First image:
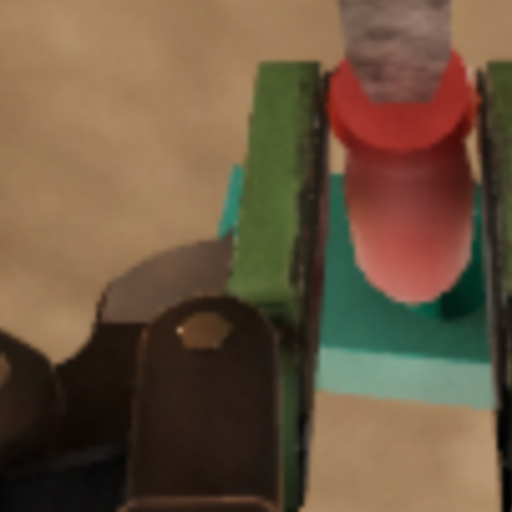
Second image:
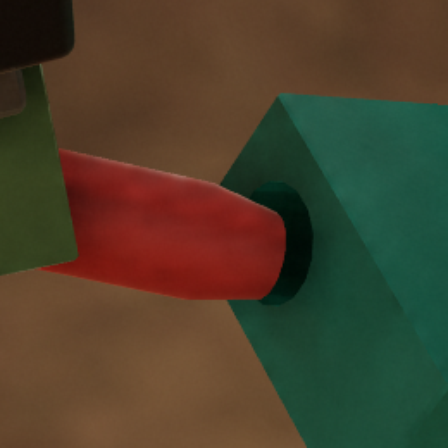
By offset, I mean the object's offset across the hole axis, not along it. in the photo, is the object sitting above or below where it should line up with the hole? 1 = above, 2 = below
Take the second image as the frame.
2

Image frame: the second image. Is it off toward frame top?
No

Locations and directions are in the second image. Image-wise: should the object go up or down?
Up

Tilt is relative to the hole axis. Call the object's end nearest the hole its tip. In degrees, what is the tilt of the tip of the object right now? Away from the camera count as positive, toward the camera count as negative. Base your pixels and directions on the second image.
-12.4°

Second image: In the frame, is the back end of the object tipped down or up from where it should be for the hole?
up

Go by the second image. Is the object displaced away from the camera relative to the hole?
No
